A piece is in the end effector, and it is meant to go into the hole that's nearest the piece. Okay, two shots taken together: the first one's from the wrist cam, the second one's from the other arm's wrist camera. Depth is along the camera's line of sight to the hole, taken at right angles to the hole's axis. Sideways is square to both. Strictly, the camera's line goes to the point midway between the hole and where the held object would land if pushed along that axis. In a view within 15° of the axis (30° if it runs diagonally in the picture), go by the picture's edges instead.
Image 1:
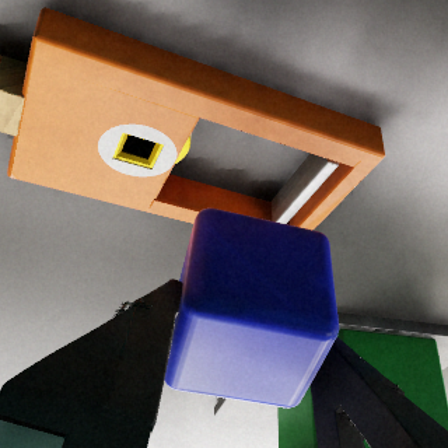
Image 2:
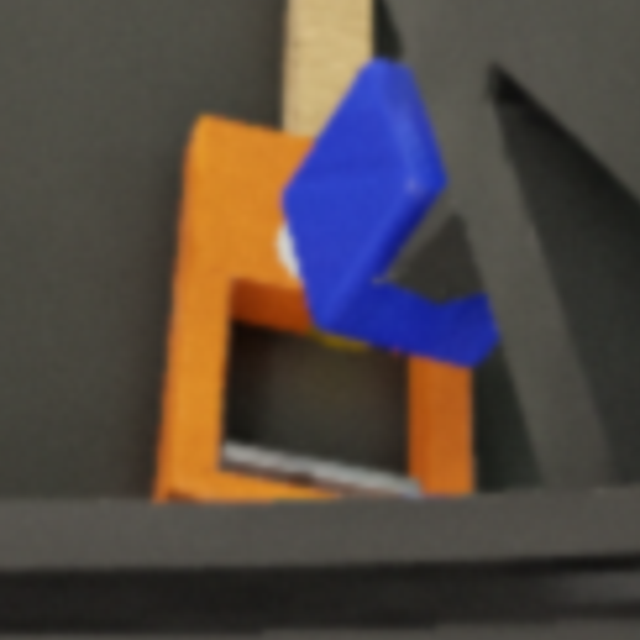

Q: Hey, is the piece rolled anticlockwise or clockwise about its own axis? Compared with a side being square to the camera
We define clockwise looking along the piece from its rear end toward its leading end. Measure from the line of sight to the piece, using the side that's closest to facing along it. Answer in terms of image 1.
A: Clockwise
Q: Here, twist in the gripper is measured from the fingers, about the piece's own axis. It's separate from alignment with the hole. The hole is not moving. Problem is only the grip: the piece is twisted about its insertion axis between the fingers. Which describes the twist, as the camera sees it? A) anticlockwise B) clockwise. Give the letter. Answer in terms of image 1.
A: A
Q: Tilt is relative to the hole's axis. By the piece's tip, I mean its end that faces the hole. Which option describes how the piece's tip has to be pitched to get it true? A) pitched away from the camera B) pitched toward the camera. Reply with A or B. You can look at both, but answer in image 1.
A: B
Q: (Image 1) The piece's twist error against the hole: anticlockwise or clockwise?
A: The twist error is anticlockwise.
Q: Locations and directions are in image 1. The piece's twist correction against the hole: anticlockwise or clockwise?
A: The twist correction is clockwise.
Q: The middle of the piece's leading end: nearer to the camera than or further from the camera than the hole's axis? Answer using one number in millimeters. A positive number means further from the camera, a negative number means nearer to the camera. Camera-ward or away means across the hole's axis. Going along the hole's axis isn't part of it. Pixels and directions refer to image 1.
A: -0.4
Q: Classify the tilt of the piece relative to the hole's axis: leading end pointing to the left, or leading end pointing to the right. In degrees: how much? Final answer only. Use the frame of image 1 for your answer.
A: 1 degree right
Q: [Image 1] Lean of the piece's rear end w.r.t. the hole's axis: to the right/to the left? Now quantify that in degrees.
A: 1 degree left
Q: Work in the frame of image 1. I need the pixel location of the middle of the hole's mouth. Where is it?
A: (250, 184)
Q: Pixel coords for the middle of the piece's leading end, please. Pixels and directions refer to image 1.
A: (250, 260)
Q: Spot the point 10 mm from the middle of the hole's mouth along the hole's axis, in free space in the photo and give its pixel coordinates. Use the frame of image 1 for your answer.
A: (250, 207)
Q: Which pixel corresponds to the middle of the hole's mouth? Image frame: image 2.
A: (328, 389)
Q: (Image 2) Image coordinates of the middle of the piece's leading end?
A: (373, 287)
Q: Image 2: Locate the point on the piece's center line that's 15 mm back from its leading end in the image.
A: (410, 234)
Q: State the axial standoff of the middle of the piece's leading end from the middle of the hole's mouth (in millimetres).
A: 31.1
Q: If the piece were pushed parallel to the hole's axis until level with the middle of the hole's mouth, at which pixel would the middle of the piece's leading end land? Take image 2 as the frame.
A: (329, 388)
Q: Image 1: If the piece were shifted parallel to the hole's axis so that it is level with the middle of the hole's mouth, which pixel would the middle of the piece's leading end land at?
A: (250, 183)
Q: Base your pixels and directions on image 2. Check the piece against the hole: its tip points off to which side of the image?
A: Left
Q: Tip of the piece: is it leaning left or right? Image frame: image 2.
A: Left.
